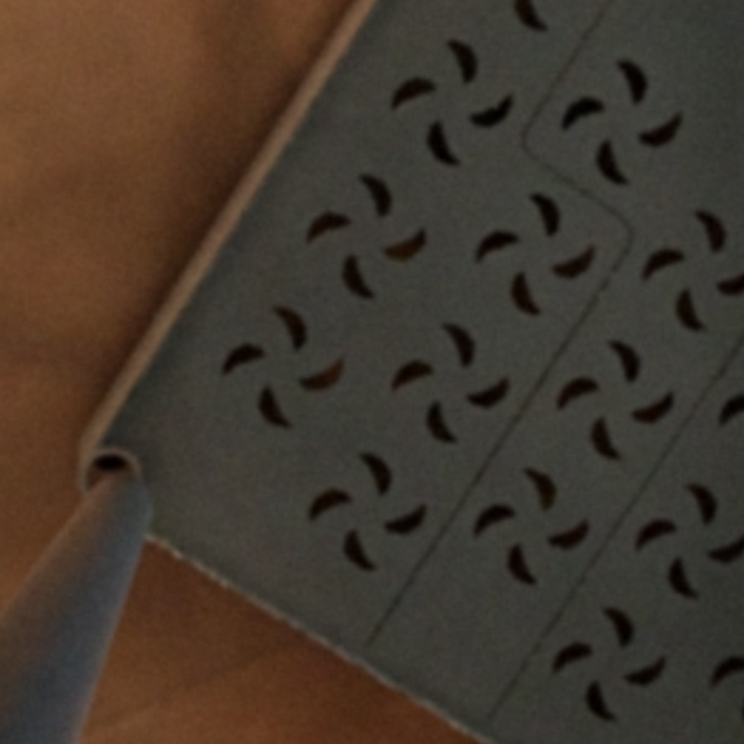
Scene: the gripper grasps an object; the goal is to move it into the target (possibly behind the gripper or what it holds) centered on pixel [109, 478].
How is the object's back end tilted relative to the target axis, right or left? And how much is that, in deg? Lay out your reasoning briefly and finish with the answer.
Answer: Leading end at (124, 498)
50 mm back along its center line: (107, 532)
If it were straight, that would be at (126, 537)
The difference has a component of 18.6 px left
At about 4.75 px/mm, that's 18.6 / 4.75 = 3.9 mm
Its back end leans asin(3.9 / 50) = 4° that way, so its leading end points right
Answer: Left, 4°

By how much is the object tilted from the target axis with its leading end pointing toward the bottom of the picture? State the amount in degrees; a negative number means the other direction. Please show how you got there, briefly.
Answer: Leading end at (124, 498)
50 mm back along its center line: (107, 532)
If it were straight, that would be at (126, 537)
The difference has a component of 5.5 px toward the top of the picture
At about 4.67 px/mm, that's 5.5 / 4.67 = 1.2 mm
Its back end leans asin(1.2 / 50) = 1° that way, so its leading end points toward the bottom of the picture
Answer: +1

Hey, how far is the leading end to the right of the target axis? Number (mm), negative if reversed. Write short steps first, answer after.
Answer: Leading end at (124, 498), target at (109, 478)
Gap along the axis ≈ 8.0 mm
Pushed straight in, it lands at (124, 493)
Its miss has a component of 14.8 px right
Scale that way ≈ 3.88 px/mm
Offset = 14.8 / 3.88 = 3.8 mm
Answer: +3.8

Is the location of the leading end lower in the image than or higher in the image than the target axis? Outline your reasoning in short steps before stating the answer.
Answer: Leading end at (124, 498), target at (109, 478)
Gap along the axis ≈ 8.0 mm
Pushed straight in, it lands at (124, 493)
Its miss has a component of 14.9 px toward the bottom of the picture
Scale that way ≈ 3.83 px/mm
Offset = 14.9 / 3.83 = 3.9 mm
Answer: Lower
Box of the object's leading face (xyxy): [100, 474, 149, 523]
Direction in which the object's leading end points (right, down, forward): [0.02, -0.09, 1.00]
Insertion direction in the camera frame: [-0.06, -0.12, 0.99]
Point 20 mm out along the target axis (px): (109, 491)
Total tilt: 5°
